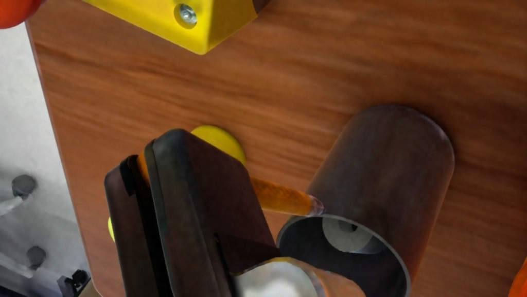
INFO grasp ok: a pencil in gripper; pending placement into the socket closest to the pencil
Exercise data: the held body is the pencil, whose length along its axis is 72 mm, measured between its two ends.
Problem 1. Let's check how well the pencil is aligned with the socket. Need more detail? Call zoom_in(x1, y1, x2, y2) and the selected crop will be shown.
zoom_in(160, 70, 380, 290)
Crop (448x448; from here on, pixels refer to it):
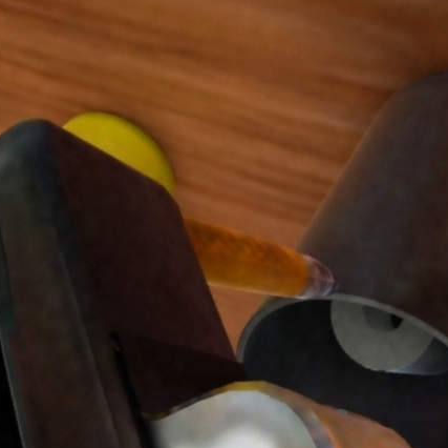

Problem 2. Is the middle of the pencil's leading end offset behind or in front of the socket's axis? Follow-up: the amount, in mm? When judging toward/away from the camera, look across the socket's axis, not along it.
In front, 6.0 mm

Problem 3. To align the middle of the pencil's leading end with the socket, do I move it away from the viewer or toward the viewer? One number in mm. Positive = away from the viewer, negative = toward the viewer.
6.0

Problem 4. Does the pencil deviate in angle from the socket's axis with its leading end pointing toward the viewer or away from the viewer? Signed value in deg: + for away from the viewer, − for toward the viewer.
4.1

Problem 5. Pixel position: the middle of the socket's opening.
(383, 310)

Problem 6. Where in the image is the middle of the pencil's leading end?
(327, 282)

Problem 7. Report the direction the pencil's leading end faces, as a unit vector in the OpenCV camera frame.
[0.47, 0.18, 0.87]

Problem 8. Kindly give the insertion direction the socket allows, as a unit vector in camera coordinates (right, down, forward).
[0.53, 0.18, 0.83]

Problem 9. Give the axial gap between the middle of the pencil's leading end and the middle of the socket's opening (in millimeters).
32.3 mm

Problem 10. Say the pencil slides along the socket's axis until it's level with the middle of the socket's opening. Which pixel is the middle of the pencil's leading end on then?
(421, 303)

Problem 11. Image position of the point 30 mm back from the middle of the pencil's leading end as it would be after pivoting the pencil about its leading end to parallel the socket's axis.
(204, 256)
